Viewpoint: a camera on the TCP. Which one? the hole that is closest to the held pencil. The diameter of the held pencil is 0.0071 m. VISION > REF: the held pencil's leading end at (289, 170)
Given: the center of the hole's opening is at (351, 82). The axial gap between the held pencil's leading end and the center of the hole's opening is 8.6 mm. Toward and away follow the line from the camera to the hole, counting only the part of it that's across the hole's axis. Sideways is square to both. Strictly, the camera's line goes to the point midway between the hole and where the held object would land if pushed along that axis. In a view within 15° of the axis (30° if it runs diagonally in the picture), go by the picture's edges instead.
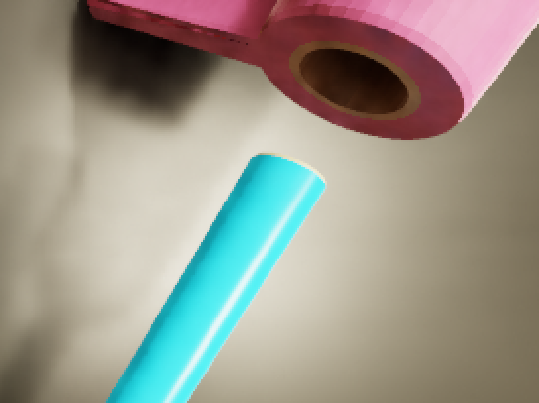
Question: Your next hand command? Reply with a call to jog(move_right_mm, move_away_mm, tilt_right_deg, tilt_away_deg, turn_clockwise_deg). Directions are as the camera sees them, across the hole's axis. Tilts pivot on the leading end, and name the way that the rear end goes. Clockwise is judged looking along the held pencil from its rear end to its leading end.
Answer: jog(0.2, 1.9, -3, 2, 0)
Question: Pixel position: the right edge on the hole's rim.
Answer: (404, 106)
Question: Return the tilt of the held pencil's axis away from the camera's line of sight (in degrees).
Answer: 72 degrees
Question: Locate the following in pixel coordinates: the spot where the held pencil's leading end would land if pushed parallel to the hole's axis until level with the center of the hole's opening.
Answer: (355, 72)
